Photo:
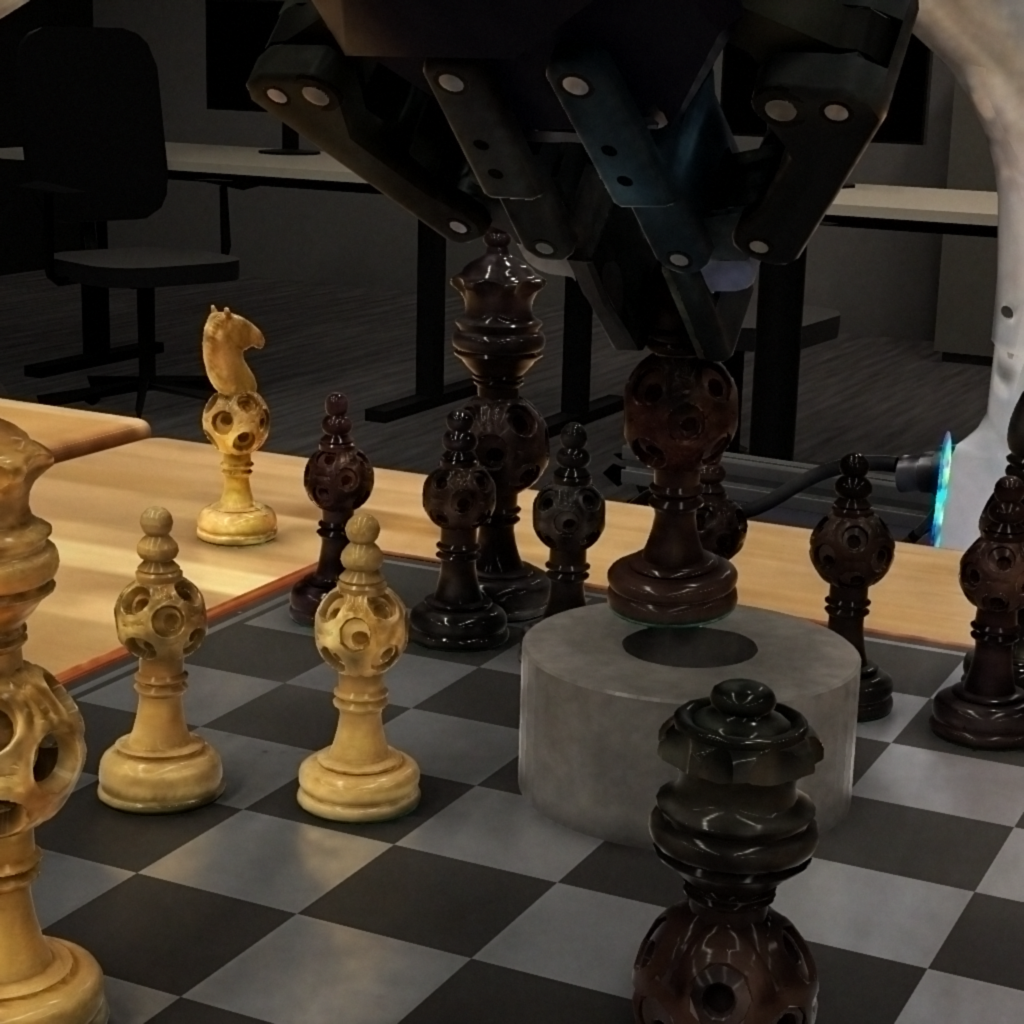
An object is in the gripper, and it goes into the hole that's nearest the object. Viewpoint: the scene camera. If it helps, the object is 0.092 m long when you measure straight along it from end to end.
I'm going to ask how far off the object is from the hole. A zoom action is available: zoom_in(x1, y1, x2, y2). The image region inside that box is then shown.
zoom_in(340, 210, 830, 700)
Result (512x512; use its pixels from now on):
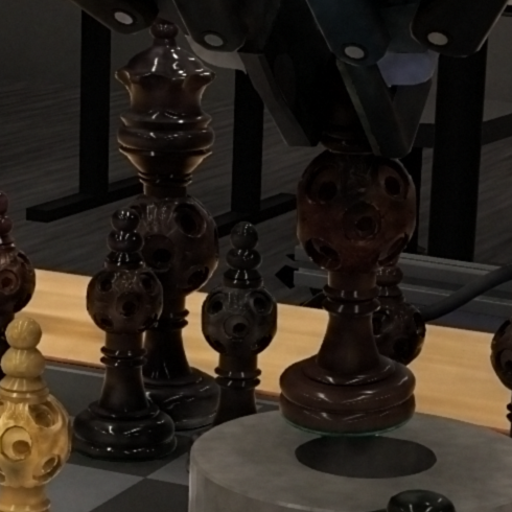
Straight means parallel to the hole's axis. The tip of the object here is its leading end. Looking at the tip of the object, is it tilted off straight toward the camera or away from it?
Away
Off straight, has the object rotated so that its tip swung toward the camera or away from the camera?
Away from the camera
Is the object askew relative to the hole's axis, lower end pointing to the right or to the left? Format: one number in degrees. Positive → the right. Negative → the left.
1
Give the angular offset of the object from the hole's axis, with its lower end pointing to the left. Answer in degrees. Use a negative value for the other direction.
-1
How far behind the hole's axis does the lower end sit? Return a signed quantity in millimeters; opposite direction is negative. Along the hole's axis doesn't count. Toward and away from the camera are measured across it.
0.8
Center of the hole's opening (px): [366, 455]
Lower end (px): [346, 414]
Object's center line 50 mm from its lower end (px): [353, 196]
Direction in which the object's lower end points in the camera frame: [-0.01, 0.96, 0.28]
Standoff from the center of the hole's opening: 9.2 mm
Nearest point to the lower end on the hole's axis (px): [368, 416]
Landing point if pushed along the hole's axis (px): [344, 453]
